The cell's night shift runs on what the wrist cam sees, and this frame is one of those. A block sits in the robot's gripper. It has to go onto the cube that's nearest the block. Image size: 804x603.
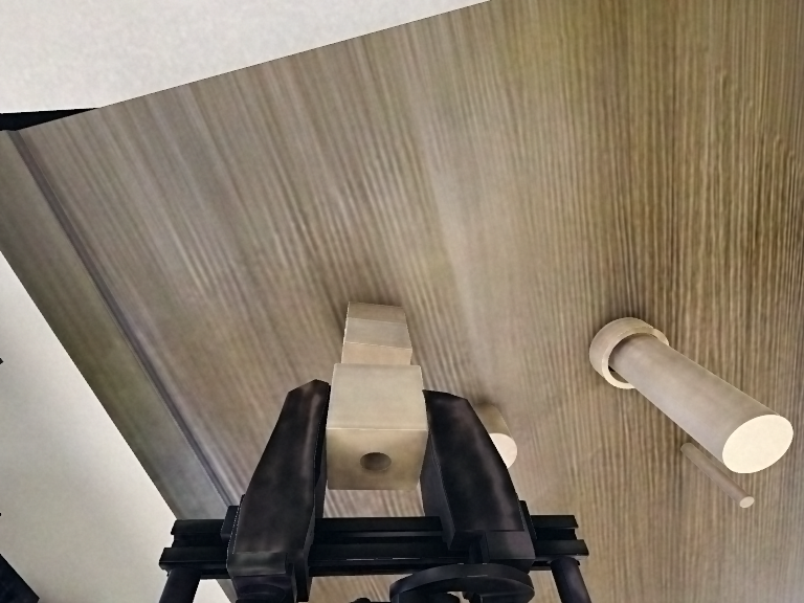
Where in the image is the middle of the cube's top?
[374, 377]

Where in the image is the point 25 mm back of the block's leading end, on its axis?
[374, 455]

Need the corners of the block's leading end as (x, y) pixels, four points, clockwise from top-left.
[334, 360], [420, 363], [410, 422], [333, 420]

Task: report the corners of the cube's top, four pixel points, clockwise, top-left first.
[343, 342], [413, 349], [402, 409], [336, 404]

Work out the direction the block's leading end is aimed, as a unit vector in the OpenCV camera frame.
[-0.05, -0.56, 0.83]

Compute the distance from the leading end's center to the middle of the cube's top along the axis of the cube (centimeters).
2.7 cm

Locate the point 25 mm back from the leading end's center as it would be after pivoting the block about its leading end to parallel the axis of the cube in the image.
[376, 440]

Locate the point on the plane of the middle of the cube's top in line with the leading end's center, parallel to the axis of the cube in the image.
[374, 357]

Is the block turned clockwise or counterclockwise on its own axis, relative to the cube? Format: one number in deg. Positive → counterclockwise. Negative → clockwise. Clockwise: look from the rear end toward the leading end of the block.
+4

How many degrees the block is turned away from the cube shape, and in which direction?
4° counterclockwise

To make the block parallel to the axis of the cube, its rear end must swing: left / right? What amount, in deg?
right, 1°

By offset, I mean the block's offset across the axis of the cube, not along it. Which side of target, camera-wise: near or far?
Near.

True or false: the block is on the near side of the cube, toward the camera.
True

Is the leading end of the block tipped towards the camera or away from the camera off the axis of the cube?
towards

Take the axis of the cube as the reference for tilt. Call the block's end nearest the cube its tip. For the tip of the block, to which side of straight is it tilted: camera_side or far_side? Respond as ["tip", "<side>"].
["tip", "camera_side"]
